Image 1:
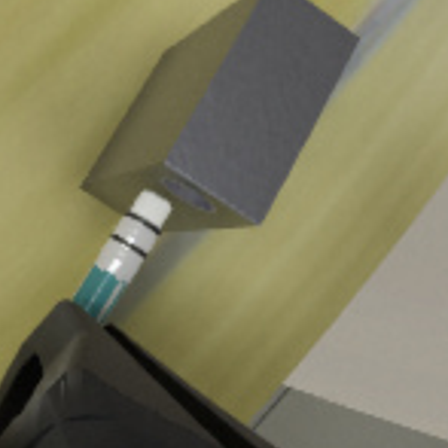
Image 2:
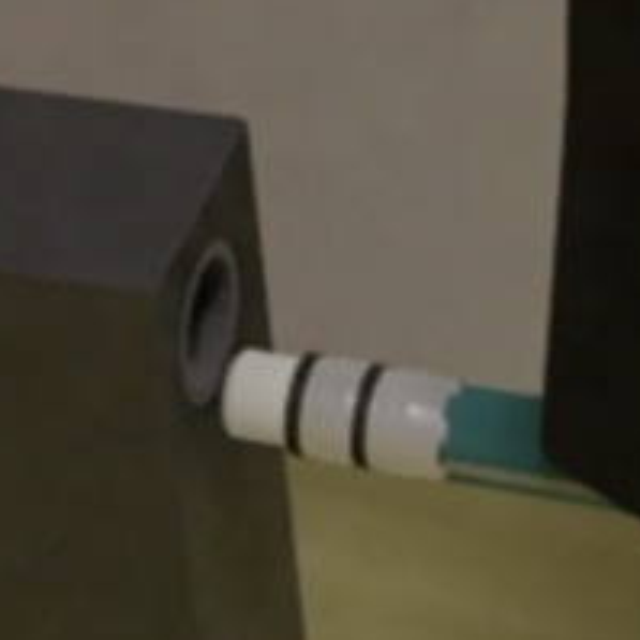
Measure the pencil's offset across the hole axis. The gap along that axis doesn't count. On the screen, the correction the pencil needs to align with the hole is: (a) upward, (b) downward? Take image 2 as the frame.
(a) upward
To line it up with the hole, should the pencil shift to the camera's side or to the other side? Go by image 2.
the other side
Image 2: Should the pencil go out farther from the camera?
Yes
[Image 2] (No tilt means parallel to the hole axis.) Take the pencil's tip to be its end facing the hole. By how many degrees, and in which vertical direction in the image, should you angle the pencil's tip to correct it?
2° down
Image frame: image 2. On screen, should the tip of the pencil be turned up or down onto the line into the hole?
down
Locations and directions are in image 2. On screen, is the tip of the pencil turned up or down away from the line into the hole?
up
